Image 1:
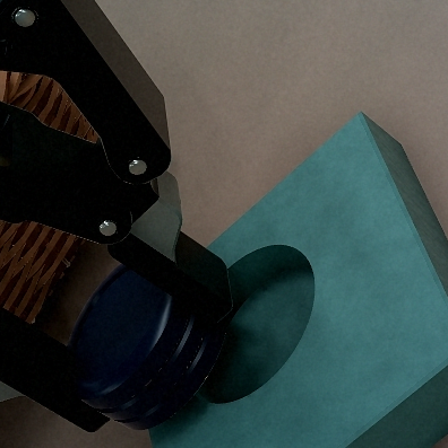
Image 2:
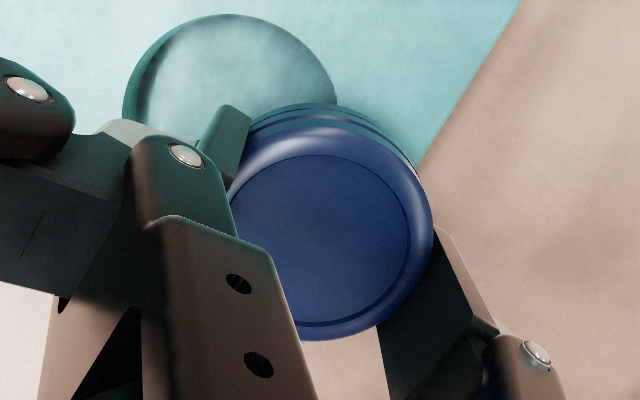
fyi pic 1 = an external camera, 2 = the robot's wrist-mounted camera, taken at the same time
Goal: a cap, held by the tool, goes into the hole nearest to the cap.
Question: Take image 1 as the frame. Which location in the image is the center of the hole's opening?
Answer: (247, 322)

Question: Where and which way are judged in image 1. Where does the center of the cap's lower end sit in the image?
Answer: (172, 355)

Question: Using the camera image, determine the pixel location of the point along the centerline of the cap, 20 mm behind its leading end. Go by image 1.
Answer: (115, 320)

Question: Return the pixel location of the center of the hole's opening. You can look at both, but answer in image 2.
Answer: (232, 128)

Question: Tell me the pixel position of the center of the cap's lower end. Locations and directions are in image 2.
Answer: (312, 204)

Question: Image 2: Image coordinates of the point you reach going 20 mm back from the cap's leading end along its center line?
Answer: (315, 246)

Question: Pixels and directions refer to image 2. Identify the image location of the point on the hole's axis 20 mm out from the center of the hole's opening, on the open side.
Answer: (220, 147)

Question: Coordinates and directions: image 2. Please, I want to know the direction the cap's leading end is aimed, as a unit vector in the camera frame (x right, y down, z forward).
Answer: [-0.03, -0.38, 0.93]

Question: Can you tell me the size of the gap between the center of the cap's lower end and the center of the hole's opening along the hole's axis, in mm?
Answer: 3.9 mm

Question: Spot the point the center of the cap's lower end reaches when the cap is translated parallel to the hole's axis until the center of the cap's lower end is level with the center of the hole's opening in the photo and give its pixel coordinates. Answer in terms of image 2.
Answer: (312, 199)

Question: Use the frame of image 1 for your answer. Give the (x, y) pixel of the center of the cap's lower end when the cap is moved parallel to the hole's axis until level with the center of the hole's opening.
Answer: (182, 361)

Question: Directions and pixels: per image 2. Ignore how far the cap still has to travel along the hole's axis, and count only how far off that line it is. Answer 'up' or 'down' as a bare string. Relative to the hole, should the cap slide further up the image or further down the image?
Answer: up

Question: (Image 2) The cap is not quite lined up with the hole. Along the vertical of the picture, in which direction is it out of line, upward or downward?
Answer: Downward

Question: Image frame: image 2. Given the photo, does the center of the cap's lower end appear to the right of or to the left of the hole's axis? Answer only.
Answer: right

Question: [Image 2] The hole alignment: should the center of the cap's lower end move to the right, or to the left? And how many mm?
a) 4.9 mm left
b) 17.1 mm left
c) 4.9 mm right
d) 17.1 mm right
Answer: b

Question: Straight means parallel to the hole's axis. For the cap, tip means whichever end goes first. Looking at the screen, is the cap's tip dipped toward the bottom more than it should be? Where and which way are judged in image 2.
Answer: No
